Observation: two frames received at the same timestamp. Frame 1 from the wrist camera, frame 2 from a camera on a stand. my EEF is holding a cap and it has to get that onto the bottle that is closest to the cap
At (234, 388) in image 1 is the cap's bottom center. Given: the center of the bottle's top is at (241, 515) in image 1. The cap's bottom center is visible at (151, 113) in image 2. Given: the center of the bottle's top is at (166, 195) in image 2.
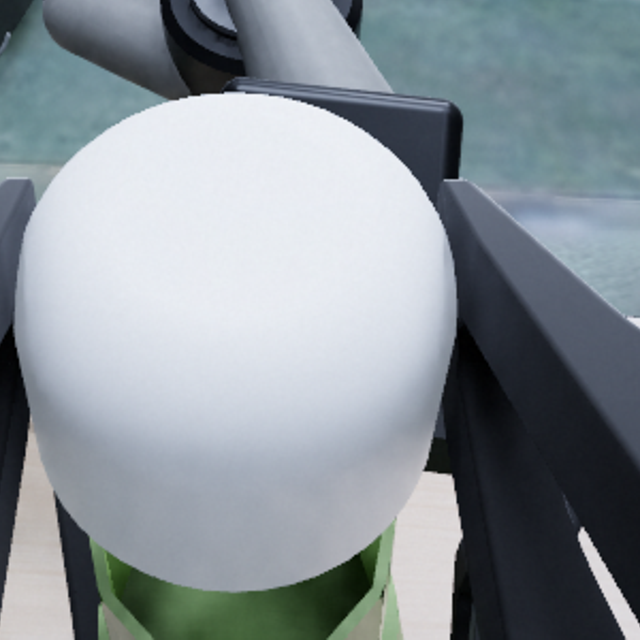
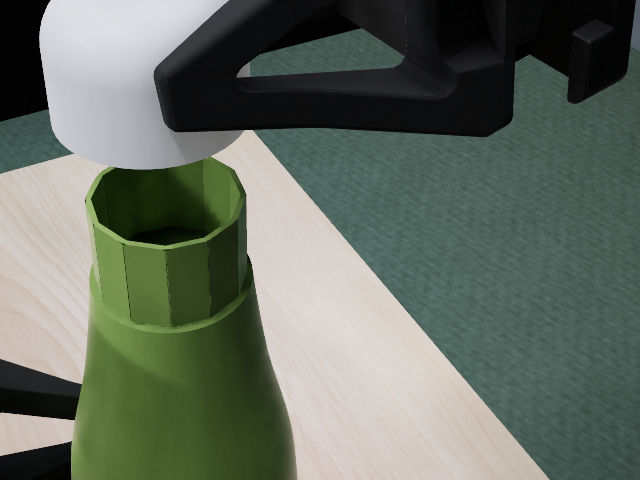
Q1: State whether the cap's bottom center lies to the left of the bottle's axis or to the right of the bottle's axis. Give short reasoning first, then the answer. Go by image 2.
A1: Bottom at (151, 113), bottle at (166, 195)
Gap along the axis ≈ 24.2 mm
Pushed straight on, it lands at (157, 199)
Its miss has a component of 8.8 px left
Scale that way ≈ 4.31 px/mm
Offset = 8.8 / 4.31 = 2.0 mm
So: Left
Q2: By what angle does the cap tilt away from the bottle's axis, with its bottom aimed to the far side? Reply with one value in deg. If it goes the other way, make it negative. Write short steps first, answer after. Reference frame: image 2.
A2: If it were straight, the cap would be seen about 55° from end-on
It's seen about 58° from end-on
Its top leans 58 - 55 = 3° to the far side, so its bottom points to the near side
So: -3
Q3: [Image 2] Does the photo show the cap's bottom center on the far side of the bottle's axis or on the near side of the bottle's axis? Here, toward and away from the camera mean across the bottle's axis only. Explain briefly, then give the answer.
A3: Image 2: bottom at (151, 113), bottle at (166, 195)
Image 1: bottom at (234, 388), bottle at (241, 515)
Let g be the gap along the axis, d the offset away from image 2's camera, and s the offset to the right in image 2
s ≈ -2.0 mm
In image 2 it looks 18.2 mm out along the axis: 0.78 g + 0.63 d = 18.2
In image 1 it looks 0.2 mm across the axis (right is positive): 0.86 d - 0.51 s = 0.2
Solving: g = 24.1 mm, d = -1.0 mm
So: Near side
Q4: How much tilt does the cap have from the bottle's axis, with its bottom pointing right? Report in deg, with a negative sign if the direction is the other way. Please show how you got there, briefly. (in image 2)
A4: Bottom at (151, 113)
20 mm back along its center line: (144, 31)
If it were straight, that would be at (146, 33)
The difference has a component of 1.2 px left
At about 4.86 px/mm, that's 1.2 / 4.86 = 0.2 mm
Its top leans asin(0.2 / 20) = 1° that way, so its bottom points right
So: 1
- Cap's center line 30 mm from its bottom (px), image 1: (239, 210)
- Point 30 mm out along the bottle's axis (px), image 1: (231, 377)
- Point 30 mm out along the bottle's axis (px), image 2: (159, 88)
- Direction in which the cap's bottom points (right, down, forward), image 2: [-0.02, 0.78, 0.62]
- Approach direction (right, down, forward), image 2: [-0.04, 0.75, 0.66]
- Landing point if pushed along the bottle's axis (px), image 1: (241, 497)
